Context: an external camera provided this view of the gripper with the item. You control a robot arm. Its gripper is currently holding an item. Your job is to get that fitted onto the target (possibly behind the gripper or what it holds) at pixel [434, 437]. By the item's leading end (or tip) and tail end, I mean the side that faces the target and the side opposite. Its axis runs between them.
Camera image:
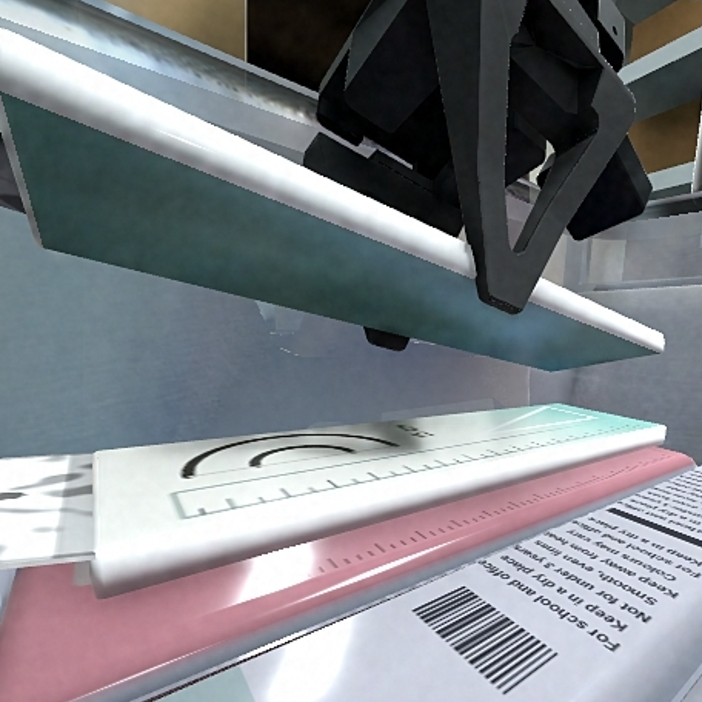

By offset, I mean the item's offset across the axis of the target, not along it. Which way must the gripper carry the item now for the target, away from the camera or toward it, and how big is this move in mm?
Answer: Toward the camera, 5.1 mm.

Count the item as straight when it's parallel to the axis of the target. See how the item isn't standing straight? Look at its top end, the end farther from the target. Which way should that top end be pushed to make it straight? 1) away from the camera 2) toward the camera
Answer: 2
